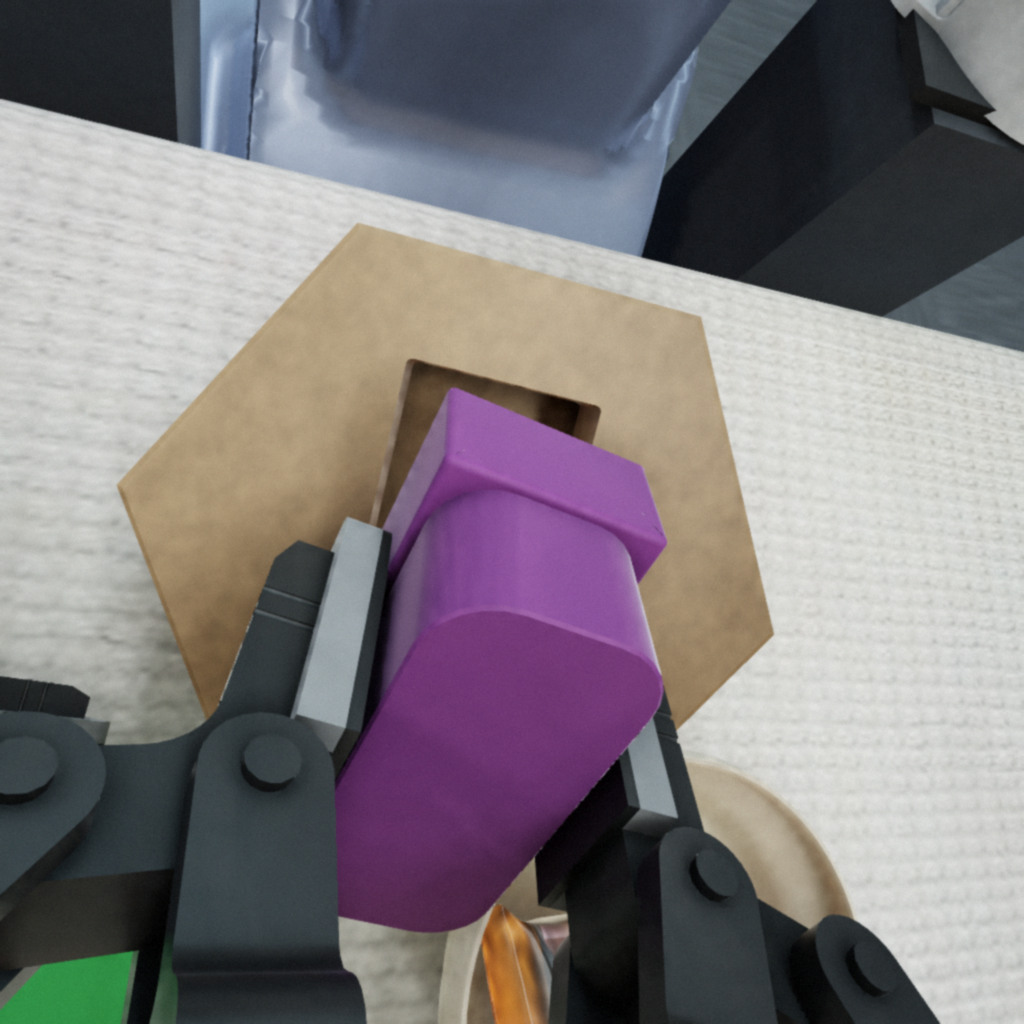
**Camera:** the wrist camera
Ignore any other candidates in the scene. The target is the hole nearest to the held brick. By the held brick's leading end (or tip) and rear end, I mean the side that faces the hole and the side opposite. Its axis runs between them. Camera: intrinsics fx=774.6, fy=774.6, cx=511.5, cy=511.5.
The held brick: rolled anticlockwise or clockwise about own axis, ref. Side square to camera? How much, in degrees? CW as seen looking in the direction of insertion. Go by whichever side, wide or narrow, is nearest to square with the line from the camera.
23° clockwise
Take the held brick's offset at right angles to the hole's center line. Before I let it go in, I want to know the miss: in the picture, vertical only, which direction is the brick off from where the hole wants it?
Up
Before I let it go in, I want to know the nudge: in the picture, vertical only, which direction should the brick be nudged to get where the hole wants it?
Down
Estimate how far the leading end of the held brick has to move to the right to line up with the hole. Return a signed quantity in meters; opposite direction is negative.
+0.0002
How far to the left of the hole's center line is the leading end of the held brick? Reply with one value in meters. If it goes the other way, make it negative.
+0.0002
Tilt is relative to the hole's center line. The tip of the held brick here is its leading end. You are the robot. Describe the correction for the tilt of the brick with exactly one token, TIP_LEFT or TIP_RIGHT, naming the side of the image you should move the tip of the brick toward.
TIP_LEFT
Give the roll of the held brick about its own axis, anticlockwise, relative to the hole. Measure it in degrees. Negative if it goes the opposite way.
-10
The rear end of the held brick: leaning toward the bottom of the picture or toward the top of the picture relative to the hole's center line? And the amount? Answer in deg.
25° down
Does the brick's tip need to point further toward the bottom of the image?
Yes
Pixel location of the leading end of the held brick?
[461, 586]
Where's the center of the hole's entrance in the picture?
[461, 564]
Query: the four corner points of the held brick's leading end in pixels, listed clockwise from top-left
[450, 385], [646, 467], [469, 731], [307, 684]
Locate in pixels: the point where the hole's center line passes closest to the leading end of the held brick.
[462, 590]
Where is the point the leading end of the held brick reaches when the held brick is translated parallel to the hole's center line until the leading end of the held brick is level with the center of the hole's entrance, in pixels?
[460, 560]
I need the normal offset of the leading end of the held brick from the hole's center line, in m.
0.0007
